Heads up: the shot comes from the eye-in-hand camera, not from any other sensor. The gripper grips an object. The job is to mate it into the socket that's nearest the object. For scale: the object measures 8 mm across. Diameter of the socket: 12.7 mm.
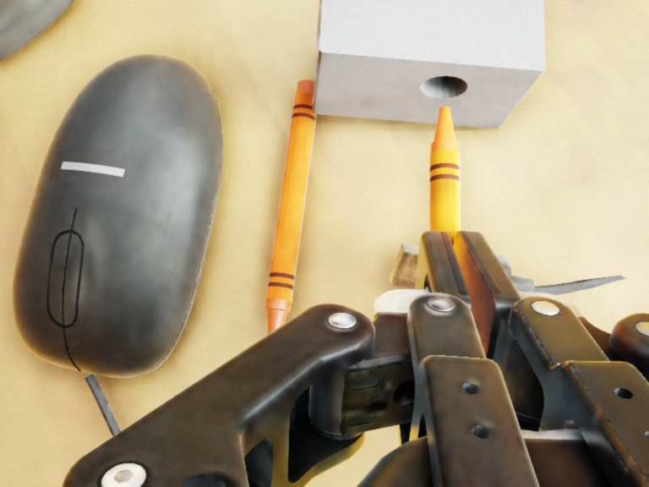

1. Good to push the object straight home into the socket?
Yes. It's lined up and straight, so push it straight in.
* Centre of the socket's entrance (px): (443, 87)
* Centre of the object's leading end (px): (444, 107)
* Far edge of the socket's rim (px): (443, 98)
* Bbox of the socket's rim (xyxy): [420, 76, 467, 98]
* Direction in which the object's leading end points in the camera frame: [0.04, -0.97, 0.23]
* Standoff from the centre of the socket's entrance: 5.1 mm
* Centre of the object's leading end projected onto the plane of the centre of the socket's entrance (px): (444, 90)
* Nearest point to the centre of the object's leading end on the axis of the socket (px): (443, 104)
